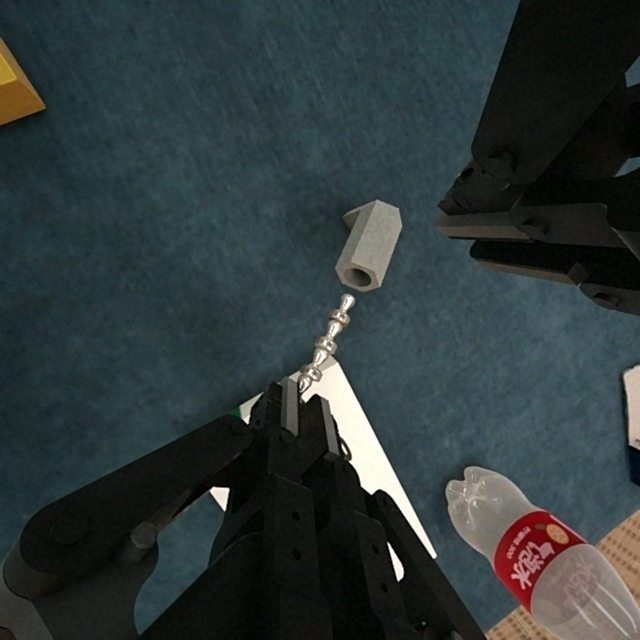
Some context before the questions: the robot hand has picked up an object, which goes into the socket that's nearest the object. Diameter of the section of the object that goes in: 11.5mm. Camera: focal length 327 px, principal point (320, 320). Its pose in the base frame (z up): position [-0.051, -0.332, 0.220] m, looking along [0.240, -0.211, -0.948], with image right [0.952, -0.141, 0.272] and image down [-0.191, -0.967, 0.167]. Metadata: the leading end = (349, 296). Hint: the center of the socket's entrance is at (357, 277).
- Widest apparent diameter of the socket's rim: 29 px
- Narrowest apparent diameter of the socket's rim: 17 px
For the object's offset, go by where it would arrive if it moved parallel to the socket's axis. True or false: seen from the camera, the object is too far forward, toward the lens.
False
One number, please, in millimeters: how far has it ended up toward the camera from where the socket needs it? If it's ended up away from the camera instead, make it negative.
-5.3 mm
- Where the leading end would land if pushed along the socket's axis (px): (355, 282)
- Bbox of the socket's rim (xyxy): [343, 268, 371, 286]
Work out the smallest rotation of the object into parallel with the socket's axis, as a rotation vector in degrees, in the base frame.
[-6, 6, 1]
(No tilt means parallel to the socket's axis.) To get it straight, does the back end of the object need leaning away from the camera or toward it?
Toward the camera
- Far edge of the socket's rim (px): (354, 285)
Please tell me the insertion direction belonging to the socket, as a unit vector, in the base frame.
[0.60, 0.66, -0.44]
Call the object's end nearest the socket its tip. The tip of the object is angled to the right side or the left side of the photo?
It is angled to the right side.
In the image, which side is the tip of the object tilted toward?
Right
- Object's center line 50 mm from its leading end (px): (307, 381)
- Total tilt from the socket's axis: 8 degrees
